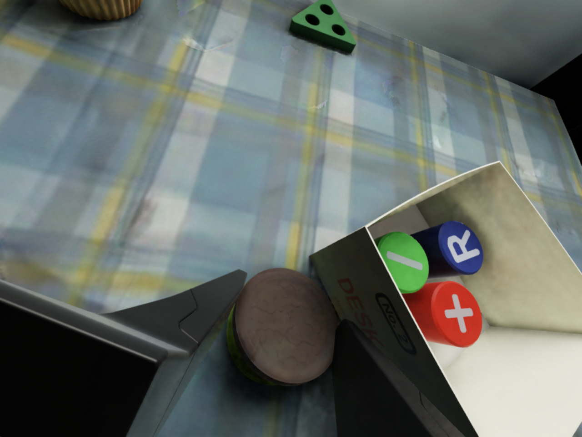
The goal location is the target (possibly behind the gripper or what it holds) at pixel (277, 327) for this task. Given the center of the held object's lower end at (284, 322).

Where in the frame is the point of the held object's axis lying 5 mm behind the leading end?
(289, 317)

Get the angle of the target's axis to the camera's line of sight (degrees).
14 deg

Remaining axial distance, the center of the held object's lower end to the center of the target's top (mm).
Can't tell exactly from nearly end-on: roughly 2 to 15 mm. A side view would settle it.

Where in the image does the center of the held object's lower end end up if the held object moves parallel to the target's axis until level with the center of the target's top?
(278, 320)

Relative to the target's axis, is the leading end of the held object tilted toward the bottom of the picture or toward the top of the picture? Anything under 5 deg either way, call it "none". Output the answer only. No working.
Down

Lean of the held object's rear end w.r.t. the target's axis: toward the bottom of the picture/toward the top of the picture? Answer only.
Up

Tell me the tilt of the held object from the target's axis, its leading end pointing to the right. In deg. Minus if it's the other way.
-9

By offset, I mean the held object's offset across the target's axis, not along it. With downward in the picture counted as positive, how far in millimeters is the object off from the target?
-2.9 mm

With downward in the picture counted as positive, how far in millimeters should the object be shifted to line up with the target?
+2.9 mm

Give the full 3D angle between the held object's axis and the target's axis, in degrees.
25 deg
